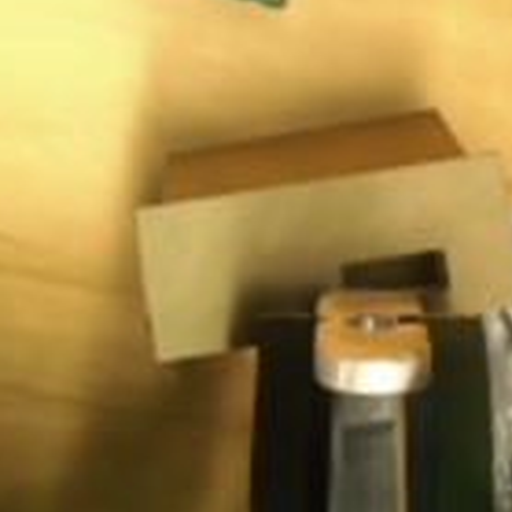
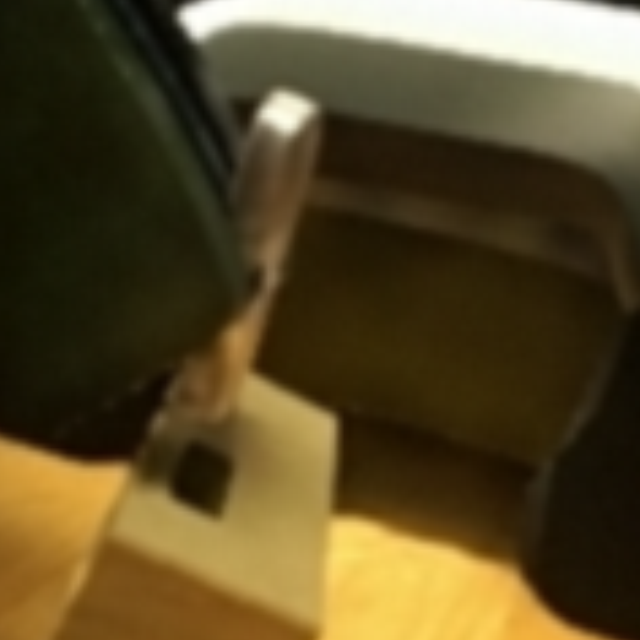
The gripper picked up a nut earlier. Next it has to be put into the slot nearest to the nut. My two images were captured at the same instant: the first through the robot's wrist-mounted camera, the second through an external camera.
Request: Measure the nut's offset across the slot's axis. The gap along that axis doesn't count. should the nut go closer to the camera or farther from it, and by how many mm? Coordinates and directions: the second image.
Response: closer to the camera, 3 mm

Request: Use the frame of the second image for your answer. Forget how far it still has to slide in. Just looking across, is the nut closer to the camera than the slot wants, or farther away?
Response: farther away

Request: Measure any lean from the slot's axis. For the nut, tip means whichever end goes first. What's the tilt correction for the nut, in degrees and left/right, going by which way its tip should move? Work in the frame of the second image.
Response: 11° left

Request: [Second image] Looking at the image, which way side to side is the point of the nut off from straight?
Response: Right

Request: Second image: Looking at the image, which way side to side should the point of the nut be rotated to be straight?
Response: Left

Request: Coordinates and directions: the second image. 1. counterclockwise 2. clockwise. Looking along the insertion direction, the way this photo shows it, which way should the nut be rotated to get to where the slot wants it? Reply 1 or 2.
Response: 1

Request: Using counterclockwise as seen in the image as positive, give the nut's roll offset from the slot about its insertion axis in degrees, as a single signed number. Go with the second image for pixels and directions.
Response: -10

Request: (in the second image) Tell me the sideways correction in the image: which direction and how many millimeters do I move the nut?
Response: Right, 2 mm

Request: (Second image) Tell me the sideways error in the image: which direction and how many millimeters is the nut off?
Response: Left, 2 mm
